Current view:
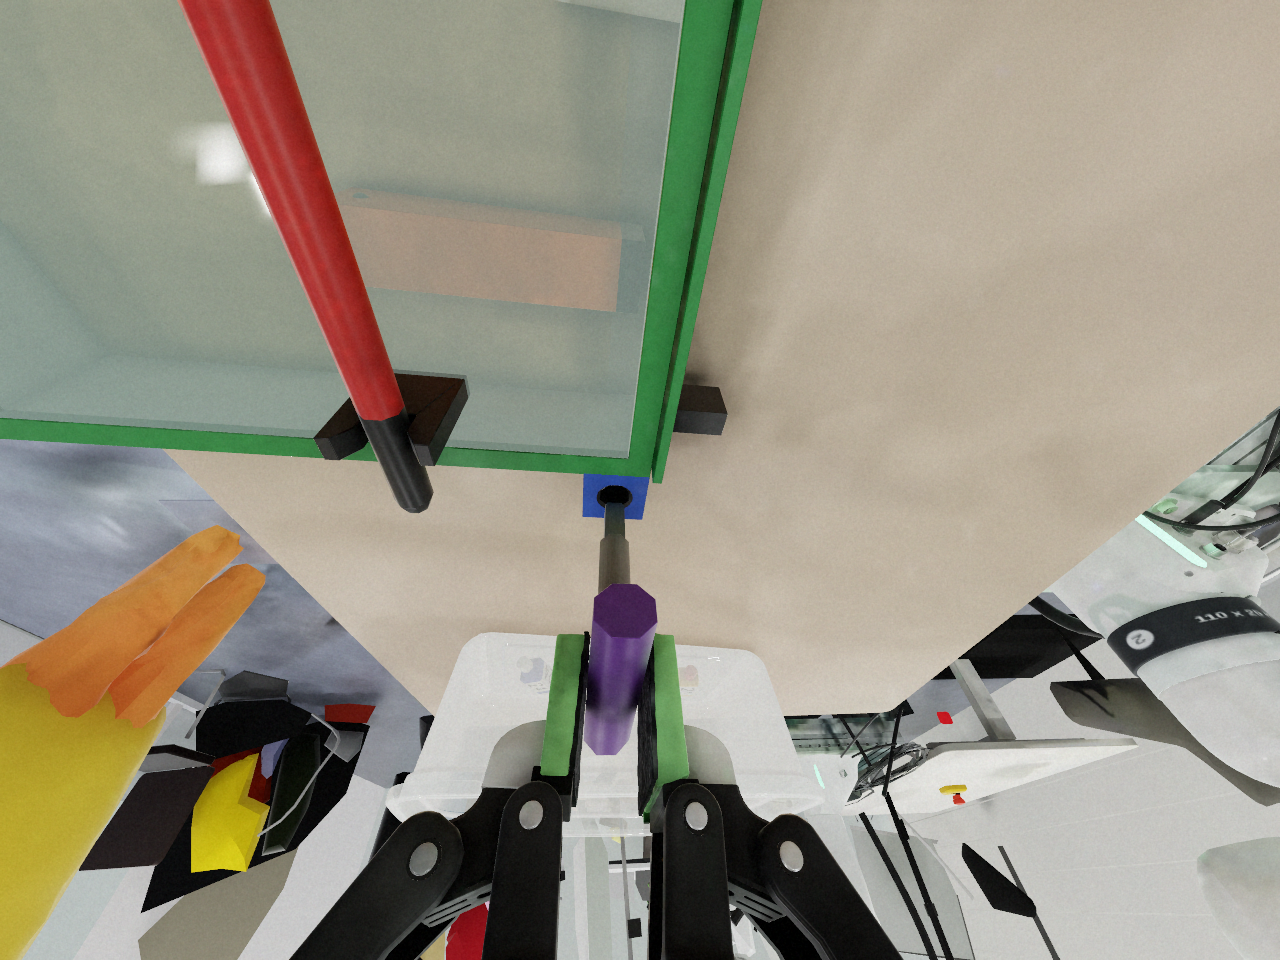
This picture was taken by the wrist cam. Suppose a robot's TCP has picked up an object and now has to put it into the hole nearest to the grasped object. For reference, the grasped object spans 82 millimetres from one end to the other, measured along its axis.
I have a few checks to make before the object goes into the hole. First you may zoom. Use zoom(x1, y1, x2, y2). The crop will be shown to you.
zoom(540, 460, 680, 600)
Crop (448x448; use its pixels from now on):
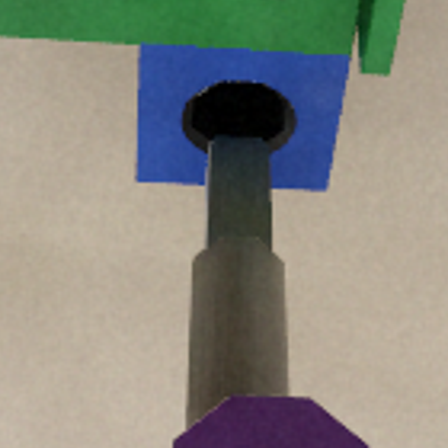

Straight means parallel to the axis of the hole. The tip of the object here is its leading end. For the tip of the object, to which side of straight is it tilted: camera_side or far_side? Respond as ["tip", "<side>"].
["tip", "far_side"]

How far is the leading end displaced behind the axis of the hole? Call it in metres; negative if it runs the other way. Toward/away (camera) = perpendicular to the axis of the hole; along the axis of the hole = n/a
-0.0017

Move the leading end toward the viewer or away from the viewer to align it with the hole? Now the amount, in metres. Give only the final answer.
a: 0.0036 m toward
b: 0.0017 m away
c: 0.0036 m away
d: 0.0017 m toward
b

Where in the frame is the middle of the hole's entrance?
(238, 121)

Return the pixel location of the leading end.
(237, 152)

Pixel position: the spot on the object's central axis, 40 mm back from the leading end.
(237, 395)

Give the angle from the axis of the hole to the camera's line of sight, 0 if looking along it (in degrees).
46 degrees

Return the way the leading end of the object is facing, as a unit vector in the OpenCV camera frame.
[-0.05, -0.61, 0.79]

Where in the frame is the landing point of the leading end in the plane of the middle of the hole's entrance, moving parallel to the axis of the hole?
(237, 113)

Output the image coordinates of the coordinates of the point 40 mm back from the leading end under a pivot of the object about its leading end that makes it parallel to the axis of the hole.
(232, 416)

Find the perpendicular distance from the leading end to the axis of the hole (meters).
0.0017 m
